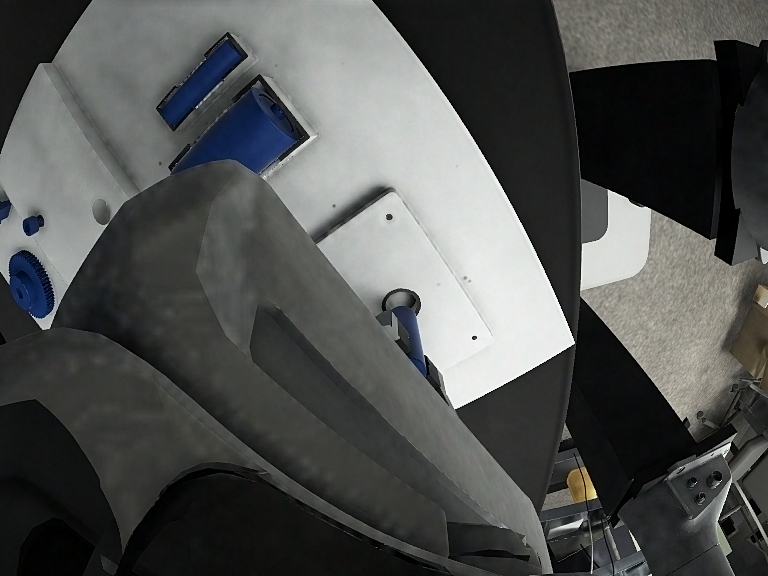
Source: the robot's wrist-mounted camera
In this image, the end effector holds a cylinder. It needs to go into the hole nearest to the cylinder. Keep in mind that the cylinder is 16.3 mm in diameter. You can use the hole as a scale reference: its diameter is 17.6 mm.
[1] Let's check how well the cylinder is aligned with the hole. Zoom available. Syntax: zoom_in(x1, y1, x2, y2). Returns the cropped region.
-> zoom_in(340, 260, 440, 360)
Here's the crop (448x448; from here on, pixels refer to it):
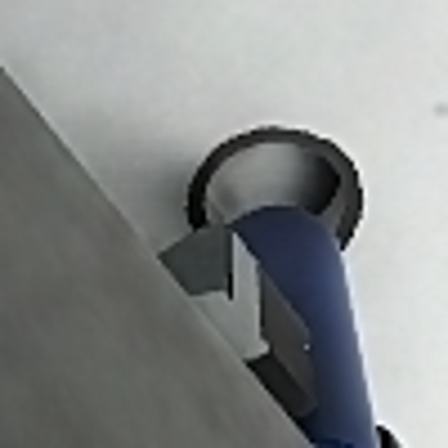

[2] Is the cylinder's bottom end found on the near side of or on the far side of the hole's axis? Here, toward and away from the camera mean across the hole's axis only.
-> far side
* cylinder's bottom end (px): [276, 263]
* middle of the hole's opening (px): [275, 204]
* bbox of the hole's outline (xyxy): [204, 142, 345, 263]
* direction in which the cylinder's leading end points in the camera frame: [-0.01, -0.39, 0.92]
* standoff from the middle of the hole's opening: 6.1 mm
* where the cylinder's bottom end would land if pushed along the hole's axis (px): [274, 236]
